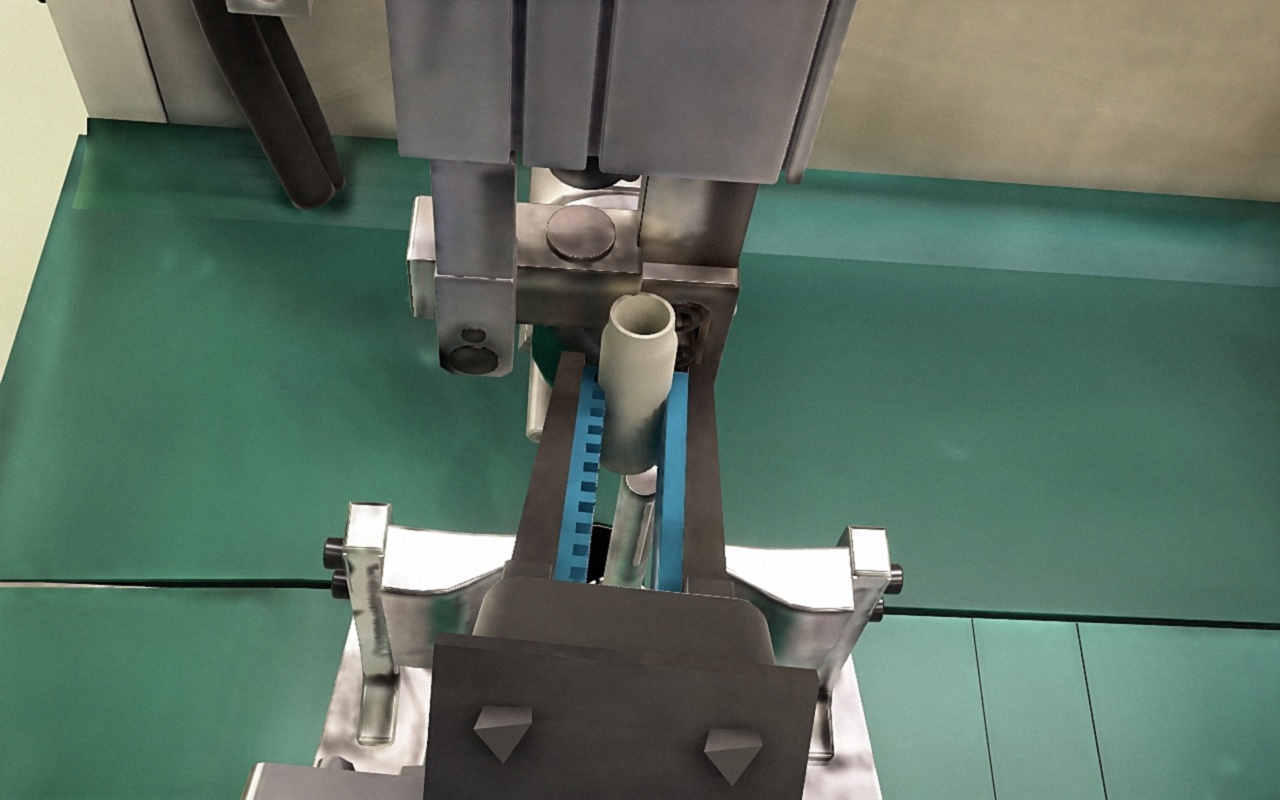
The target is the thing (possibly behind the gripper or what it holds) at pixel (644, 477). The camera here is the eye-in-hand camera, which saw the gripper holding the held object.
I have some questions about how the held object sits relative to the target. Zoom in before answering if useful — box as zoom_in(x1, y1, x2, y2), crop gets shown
zoom_in(500, 340, 710, 550)
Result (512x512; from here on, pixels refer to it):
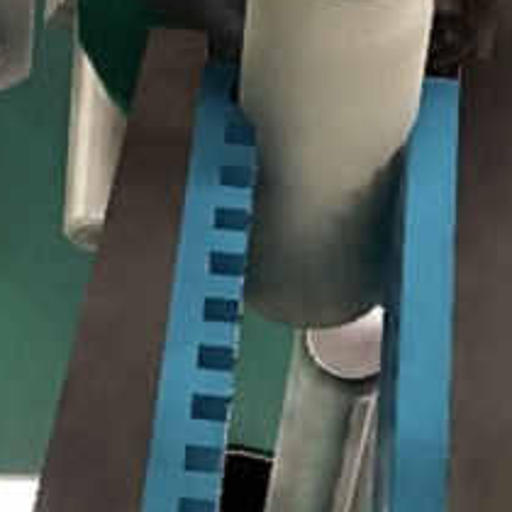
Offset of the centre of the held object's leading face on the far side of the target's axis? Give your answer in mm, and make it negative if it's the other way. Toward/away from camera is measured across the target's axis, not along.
1
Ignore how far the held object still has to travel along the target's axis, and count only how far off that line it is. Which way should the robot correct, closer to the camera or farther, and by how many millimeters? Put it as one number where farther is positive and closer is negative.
-1 mm
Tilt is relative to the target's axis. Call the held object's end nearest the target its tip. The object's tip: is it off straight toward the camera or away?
Toward, by 9°.
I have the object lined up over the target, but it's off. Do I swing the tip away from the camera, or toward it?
Away from the camera.
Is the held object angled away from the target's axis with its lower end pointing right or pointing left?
right
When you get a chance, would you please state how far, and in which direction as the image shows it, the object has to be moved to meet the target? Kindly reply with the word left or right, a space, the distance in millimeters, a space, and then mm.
right 4 mm
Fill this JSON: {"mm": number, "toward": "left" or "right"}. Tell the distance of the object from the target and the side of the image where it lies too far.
{"mm": 4, "toward": "left"}
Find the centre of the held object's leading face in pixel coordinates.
x=308, y=267
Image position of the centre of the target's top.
x=352, y=335
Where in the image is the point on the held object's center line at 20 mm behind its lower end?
x=333, y=61
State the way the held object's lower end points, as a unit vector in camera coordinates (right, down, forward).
[-0.08, 0.65, 0.75]
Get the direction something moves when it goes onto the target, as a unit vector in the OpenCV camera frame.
[-0.10, 0.52, 0.85]
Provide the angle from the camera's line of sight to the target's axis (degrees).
29°
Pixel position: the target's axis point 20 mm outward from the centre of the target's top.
x=385, y=181
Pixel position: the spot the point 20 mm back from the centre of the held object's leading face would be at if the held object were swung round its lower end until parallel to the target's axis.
x=338, y=103
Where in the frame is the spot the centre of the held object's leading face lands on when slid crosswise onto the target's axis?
x=361, y=295
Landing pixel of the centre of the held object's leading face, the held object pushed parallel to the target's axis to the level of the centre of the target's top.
x=301, y=308
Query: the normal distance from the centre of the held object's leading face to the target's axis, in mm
4 mm
